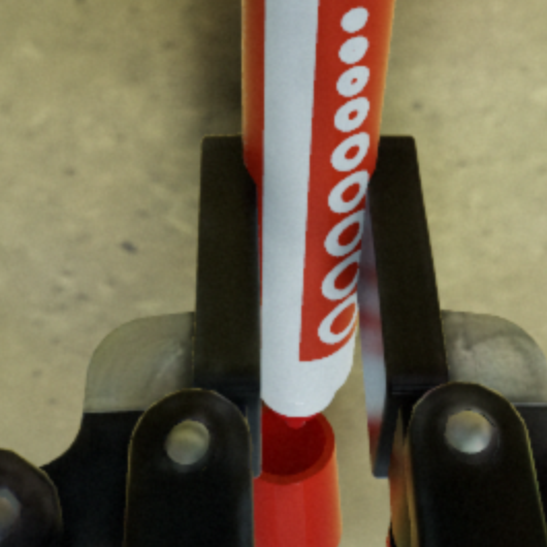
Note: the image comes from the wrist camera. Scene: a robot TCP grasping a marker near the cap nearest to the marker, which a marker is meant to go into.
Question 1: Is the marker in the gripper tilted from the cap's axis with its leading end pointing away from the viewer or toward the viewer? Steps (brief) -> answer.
If it were straight, the marker would be seen about 39° from end-on
It's seen about 33° from end-on
Its back end leans 39 - 33 = 6° toward the viewer, so its leading end points away from the viewer
So: Away
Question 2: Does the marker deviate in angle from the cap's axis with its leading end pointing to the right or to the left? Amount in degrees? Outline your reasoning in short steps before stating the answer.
Leading end at (295, 419)
50 mm back along its center line: (307, 198)
If it were straight, that would be at (281, 171)
The difference has a component of 23.4 px to the right
At about 7.4 px/mm, that's 23.4 / 7.4 = 3.2 mm
Its back end leans asin(3.2 / 50) = 4° that way, so its leading end points to the left
So: 4° left
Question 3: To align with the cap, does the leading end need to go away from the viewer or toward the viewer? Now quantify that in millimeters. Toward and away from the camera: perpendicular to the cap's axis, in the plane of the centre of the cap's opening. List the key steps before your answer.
Leading end at (295, 419), cap at (285, 440)
Gap along the axis ≈ 8.6 mm
Pushed straight in, it lands at (297, 455)
Its miss has a component of 15.1 px toward the viewer
Scale that way ≈ 5.18 px/mm
Offset = 15.1 / 5.18 = 2.9 mm
So: 2.9 mm away
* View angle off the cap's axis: 38°
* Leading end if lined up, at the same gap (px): (283, 405)
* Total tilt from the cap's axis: 7°
